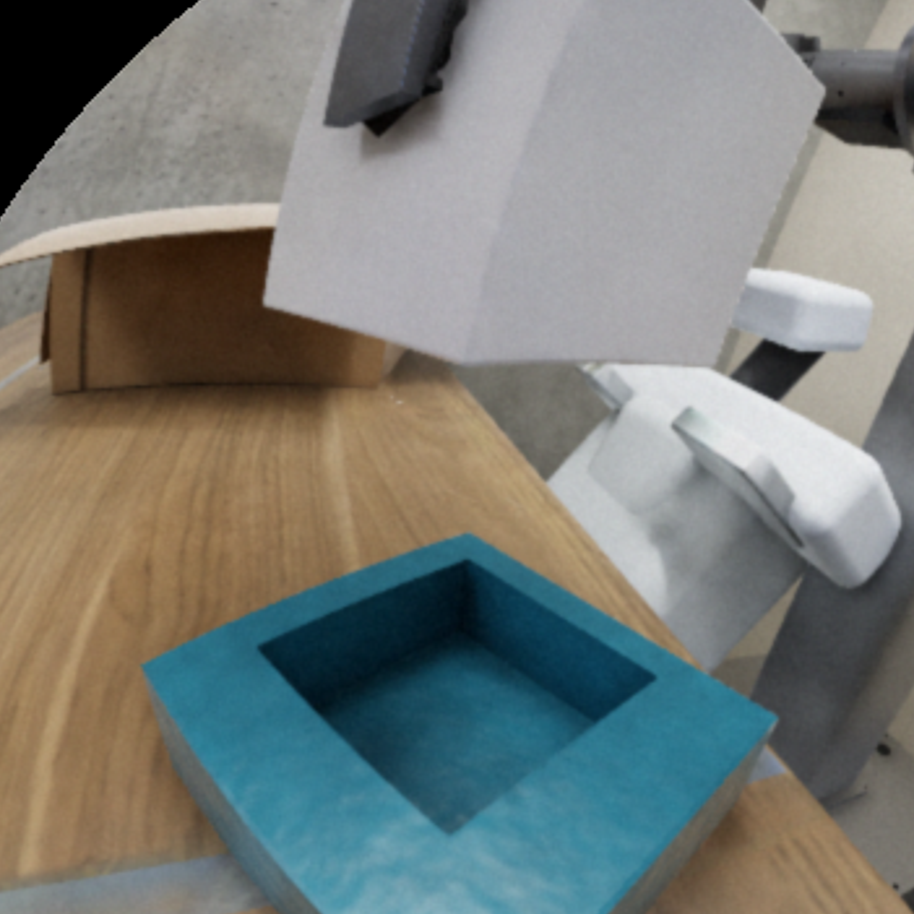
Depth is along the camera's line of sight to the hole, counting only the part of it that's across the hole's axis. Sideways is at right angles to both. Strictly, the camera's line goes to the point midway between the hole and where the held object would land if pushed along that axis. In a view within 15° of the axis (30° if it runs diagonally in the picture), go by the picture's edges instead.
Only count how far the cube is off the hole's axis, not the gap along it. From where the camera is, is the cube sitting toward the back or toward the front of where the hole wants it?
back
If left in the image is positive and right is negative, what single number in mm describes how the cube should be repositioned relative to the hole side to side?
-4.5 mm
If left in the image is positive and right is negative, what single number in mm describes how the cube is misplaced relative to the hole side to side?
+4.5 mm
